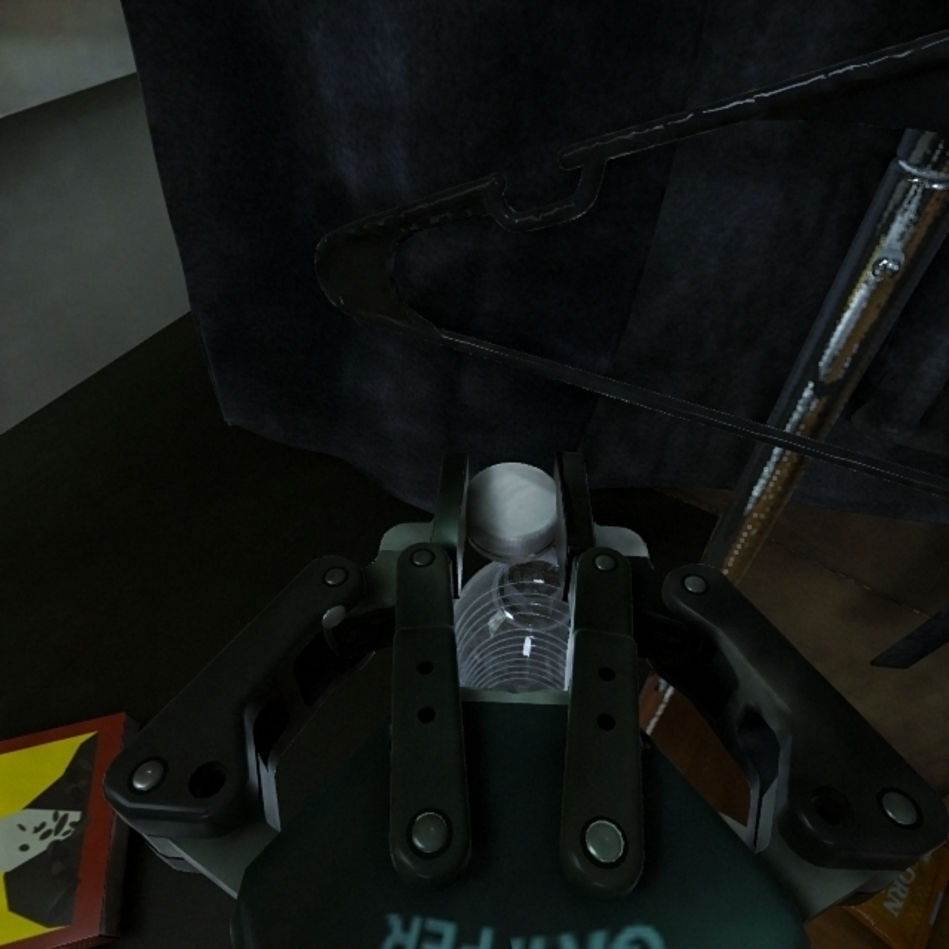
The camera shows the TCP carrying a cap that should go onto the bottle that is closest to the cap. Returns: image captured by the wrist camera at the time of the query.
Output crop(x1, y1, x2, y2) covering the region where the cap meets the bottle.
crop(450, 450, 650, 650)
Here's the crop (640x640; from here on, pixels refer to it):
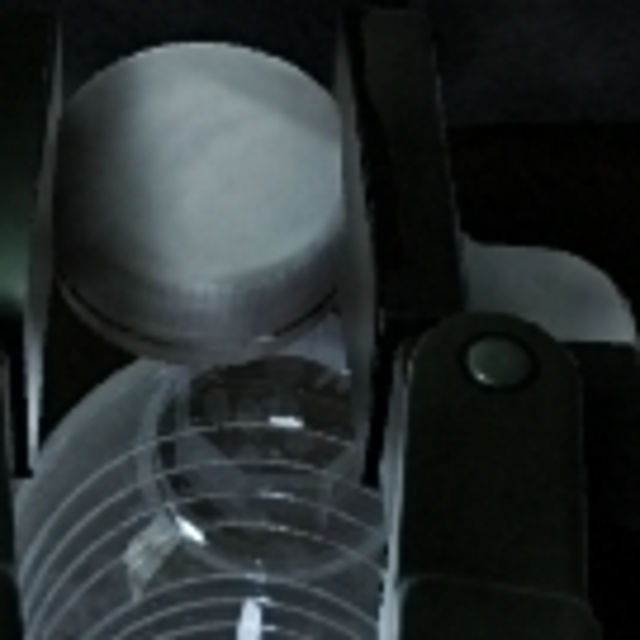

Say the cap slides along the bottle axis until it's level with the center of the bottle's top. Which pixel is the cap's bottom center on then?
(196, 384)

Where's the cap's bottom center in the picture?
(200, 235)

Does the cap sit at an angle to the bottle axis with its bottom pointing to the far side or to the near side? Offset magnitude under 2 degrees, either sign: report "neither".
neither

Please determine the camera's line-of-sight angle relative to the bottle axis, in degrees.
31 degrees

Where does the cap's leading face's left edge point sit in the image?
(47, 224)

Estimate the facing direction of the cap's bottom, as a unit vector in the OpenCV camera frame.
[0.03, 0.64, 0.76]

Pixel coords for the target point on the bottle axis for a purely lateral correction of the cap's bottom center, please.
(295, 242)

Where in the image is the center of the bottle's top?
(281, 391)
